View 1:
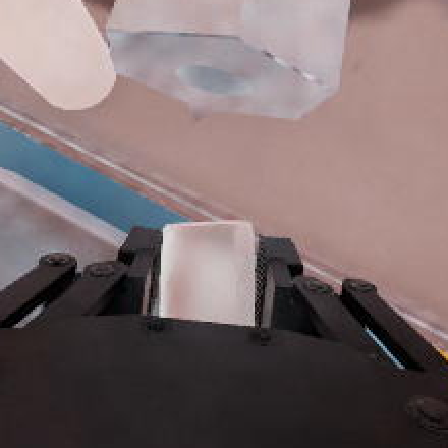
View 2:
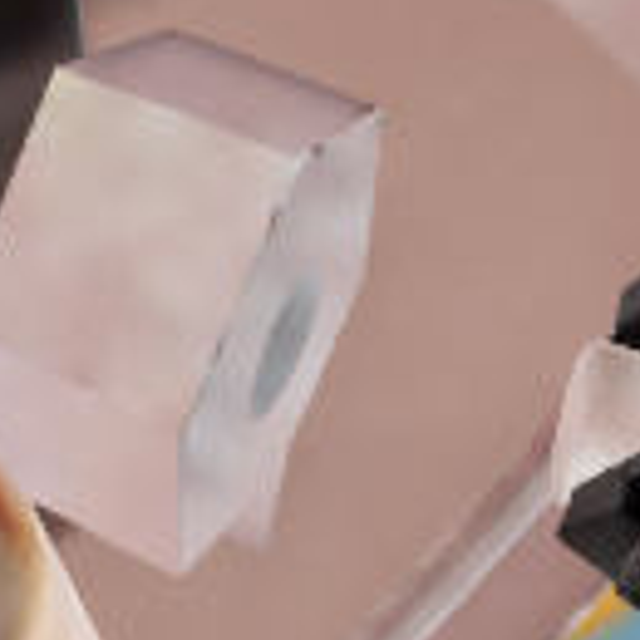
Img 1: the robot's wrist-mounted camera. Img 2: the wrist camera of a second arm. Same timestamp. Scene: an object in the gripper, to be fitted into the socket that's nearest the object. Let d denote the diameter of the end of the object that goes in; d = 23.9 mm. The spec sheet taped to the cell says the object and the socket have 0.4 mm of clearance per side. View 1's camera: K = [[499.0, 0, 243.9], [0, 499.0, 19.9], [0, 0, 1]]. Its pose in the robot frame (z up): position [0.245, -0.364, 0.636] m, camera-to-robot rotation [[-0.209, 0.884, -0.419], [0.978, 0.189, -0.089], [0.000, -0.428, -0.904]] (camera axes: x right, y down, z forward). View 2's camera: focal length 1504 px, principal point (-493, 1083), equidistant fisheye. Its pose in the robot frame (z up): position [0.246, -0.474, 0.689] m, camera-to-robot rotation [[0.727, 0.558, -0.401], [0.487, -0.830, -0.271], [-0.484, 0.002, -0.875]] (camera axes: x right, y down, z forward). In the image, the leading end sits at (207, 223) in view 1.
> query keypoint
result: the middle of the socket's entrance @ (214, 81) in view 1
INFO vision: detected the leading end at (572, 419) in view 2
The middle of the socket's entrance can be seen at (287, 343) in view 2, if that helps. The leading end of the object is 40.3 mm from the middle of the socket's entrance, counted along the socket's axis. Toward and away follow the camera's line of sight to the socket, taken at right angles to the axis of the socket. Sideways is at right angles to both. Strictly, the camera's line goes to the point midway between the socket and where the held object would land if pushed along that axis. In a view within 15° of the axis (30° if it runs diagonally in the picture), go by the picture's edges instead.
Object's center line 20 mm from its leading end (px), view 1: (207, 309)
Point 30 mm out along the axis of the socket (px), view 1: (189, 179)
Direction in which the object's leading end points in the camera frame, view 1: [-0.03, -0.94, 0.33]
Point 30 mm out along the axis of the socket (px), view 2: (478, 443)
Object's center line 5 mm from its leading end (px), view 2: (606, 432)
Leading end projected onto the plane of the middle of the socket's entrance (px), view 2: (309, 281)
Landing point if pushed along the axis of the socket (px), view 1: (239, 80)
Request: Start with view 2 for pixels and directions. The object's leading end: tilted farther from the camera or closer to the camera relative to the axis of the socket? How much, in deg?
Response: Closer, 11°
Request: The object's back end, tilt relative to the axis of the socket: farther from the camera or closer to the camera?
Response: Farther
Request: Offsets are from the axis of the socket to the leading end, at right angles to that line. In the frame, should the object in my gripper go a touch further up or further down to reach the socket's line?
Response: down
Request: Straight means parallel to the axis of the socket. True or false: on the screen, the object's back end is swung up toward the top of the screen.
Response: True
